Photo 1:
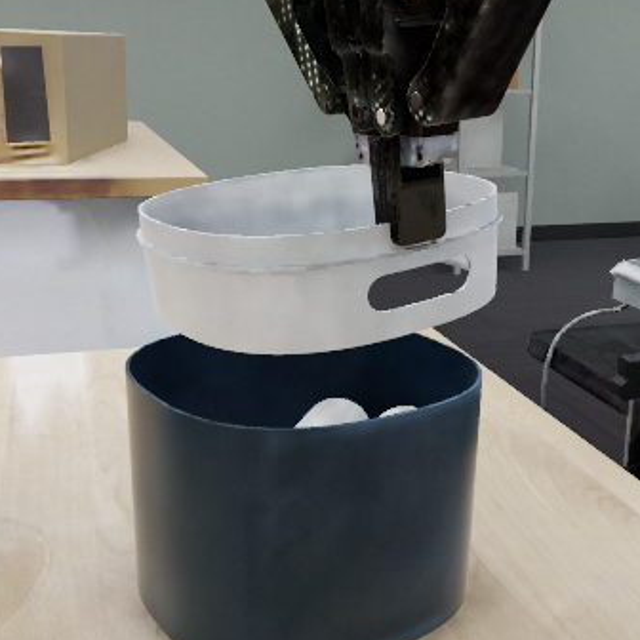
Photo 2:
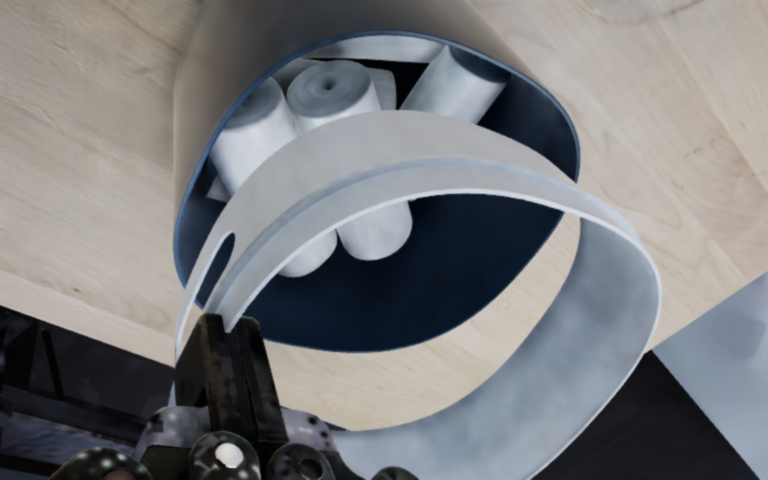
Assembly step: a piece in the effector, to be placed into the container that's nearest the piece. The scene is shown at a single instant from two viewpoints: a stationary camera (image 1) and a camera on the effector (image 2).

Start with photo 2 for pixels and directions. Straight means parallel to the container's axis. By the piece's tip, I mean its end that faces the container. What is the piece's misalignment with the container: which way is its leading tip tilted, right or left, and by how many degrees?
Left, 4 degrees

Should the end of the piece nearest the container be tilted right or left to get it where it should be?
right

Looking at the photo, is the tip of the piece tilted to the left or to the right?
To the left.

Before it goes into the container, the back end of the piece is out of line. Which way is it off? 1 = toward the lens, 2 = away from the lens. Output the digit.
1

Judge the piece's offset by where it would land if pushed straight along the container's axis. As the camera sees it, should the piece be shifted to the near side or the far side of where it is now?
the near side

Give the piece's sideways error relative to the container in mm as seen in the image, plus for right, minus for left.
-6.9 mm
